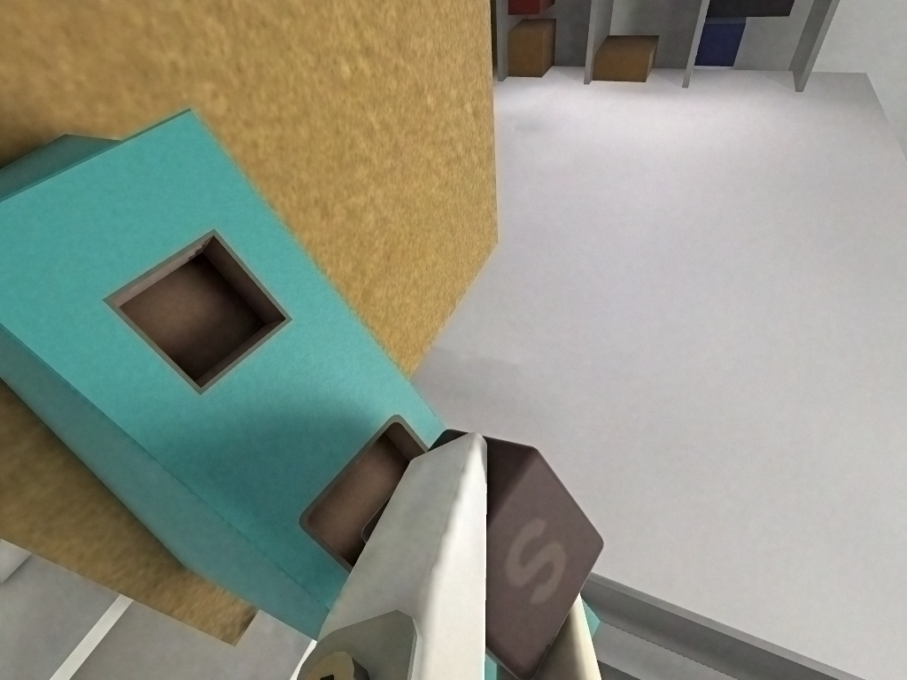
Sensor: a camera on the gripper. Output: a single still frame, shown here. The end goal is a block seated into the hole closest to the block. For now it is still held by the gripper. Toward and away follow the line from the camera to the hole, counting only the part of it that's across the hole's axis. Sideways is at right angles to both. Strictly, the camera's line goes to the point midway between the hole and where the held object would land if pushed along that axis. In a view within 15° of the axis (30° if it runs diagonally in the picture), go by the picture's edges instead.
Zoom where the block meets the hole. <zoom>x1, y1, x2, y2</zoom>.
<zoom>240, 290, 630, 680</zoom>
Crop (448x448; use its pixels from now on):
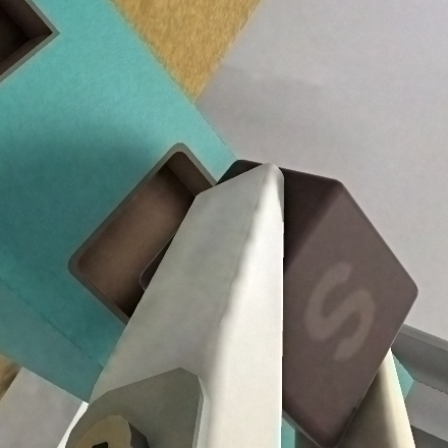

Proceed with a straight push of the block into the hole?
Not yet. Move the block 3 mm down in the image and 3 mm towards the camera. Then push it straight in.

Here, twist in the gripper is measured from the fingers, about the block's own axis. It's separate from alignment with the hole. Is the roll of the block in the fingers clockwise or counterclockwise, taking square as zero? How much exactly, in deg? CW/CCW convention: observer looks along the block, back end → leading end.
1 deg counterclockwise

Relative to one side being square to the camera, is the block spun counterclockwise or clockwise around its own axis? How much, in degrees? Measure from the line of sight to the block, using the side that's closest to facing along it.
16 deg clockwise
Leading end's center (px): [231, 261]
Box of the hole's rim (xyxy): [72, 147, 256, 355]
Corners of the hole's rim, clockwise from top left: [179, 147], [256, 238], [169, 355], [72, 264]
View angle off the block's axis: 38 deg
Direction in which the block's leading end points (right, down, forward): [-0.57, 0.04, 0.82]
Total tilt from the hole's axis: 1 deg
